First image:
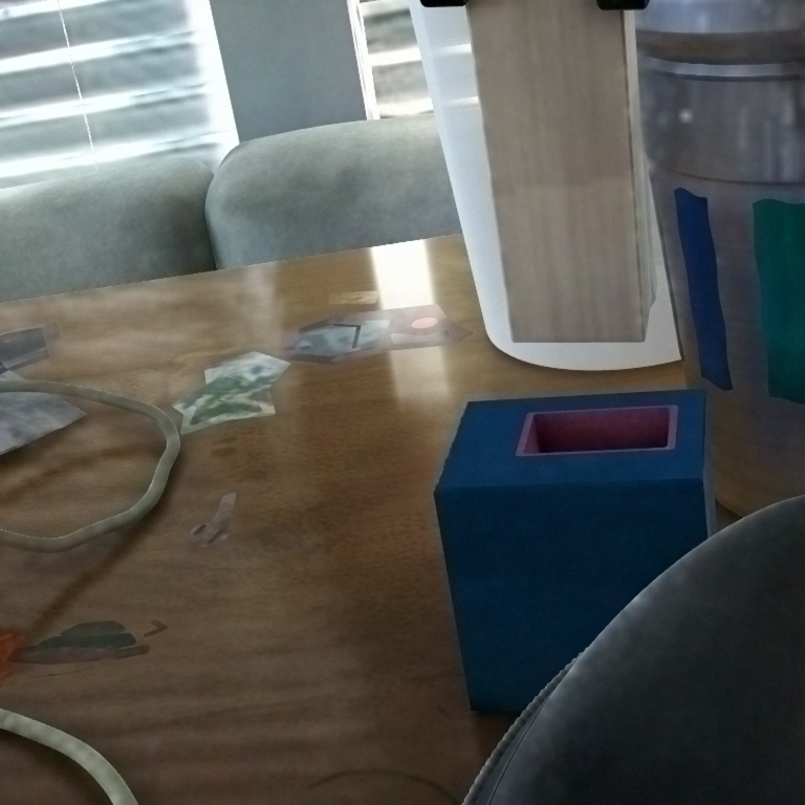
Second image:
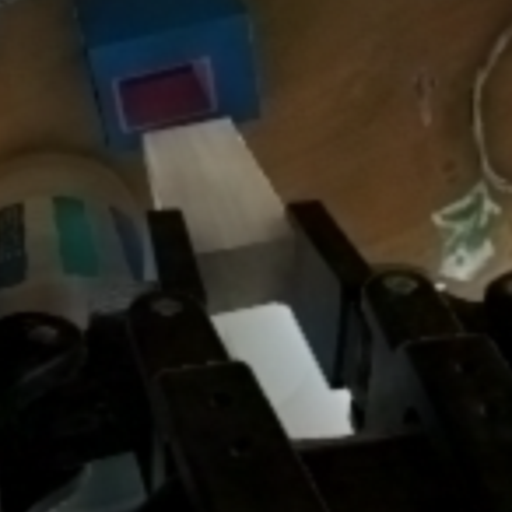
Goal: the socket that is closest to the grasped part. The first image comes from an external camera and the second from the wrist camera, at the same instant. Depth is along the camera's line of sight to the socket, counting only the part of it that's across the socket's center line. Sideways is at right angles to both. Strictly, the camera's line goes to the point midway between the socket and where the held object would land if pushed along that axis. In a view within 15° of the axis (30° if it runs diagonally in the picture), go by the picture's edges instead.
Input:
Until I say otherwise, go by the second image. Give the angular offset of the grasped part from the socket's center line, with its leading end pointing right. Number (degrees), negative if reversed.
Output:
0

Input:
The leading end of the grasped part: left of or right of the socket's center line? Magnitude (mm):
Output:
Right, 0.2 mm

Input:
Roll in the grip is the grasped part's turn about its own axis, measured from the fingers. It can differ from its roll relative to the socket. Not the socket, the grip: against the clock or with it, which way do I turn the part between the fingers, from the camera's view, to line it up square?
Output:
with

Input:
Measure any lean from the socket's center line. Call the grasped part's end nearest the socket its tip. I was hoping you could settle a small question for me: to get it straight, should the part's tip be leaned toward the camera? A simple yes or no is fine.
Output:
Yes

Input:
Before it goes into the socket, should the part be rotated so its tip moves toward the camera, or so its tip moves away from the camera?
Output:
It should be rotated so its tip moves toward the camera.

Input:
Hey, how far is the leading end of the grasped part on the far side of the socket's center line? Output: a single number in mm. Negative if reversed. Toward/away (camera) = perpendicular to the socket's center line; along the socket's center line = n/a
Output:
7.9

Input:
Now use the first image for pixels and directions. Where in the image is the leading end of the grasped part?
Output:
[582, 320]

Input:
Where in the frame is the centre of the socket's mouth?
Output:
[597, 430]

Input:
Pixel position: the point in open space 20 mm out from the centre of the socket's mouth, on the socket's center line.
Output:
[586, 331]

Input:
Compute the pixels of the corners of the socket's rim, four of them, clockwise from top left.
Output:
[534, 414], [670, 407], [667, 447], [523, 453]

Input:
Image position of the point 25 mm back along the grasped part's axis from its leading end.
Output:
[570, 203]

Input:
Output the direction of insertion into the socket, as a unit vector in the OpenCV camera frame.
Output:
[0.16, 0.90, 0.41]

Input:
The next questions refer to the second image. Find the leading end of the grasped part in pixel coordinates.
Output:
[189, 149]

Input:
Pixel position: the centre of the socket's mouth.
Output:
[165, 95]

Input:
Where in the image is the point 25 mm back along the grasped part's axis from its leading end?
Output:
[203, 183]

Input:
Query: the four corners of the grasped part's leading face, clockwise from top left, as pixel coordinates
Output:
[140, 132], [229, 116], [235, 166], [149, 182]

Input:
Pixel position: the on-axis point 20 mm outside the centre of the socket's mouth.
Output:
[179, 129]

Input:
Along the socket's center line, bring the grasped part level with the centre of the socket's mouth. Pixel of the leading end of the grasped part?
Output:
[175, 116]

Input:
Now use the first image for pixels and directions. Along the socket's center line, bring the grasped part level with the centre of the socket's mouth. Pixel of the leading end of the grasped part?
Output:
[592, 411]

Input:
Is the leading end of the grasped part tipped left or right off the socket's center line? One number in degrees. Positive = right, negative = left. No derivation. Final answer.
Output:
-1

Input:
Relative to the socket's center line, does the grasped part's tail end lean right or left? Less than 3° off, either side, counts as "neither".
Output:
neither

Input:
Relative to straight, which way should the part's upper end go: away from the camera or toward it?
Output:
Its upper end should go away from the camera.

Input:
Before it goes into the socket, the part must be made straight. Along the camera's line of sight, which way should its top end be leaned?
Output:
Away from the camera
